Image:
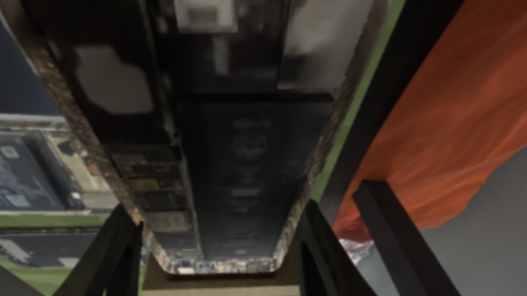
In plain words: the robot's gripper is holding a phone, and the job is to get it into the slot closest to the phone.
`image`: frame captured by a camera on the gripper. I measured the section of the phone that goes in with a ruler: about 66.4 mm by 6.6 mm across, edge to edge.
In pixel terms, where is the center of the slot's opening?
(222, 273)

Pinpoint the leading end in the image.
(222, 268)

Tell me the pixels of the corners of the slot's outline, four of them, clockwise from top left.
(167, 268), (278, 265), (280, 278), (165, 281)

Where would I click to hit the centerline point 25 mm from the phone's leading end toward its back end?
(220, 252)

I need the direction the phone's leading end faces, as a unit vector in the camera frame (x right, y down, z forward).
[0.00, 0.59, 0.81]

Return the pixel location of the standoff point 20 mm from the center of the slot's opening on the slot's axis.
(221, 256)

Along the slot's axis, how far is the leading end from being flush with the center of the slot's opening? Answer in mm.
2.4 mm

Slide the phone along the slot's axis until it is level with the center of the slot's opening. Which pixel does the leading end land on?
(222, 270)

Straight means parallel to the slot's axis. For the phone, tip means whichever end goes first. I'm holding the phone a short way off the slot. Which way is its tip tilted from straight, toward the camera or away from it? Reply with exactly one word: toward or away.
away

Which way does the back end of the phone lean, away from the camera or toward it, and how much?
Toward the camera, 7 degrees.

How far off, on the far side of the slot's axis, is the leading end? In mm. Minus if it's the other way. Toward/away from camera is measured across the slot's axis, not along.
1.6

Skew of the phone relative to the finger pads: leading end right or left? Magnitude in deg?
0 deg
